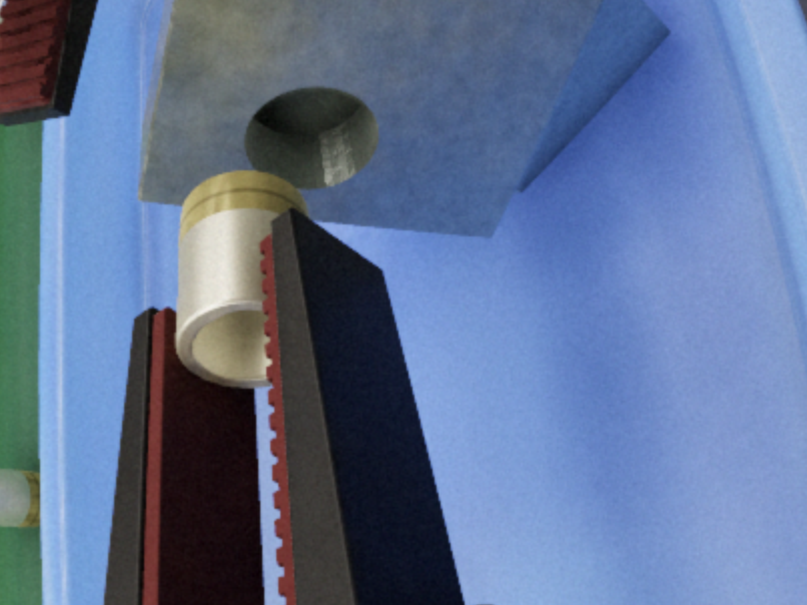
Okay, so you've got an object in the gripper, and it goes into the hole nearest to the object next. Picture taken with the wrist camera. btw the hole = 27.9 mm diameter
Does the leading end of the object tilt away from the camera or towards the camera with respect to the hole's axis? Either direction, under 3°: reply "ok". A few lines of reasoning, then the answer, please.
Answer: If it were straight, the object would be seen about 45° from end-on
It's seen about 44° from end-on
Its tail end leans 45 - 44 = 1° towards the camera, so its leading end points away from the camera
Answer: ok

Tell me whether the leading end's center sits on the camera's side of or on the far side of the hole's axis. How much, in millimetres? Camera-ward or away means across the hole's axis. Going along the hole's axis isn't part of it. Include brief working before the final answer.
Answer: Leading end at (244, 217), hole at (312, 140)
Gap along the axis ≈ 27.6 mm
Pushed straight in, it lands at (239, 121)
Its miss has a component of 26.3 px towards the camera
Scale that way ≈ 3.73 px/mm
Offset = 26.3 / 3.73 = 7.1 mm
Answer: Camera's side, 7.1 mm
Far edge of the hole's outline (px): (315, 189)
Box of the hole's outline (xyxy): [244, 86, 378, 189]
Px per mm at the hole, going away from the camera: 3.6
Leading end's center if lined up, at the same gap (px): (325, 236)
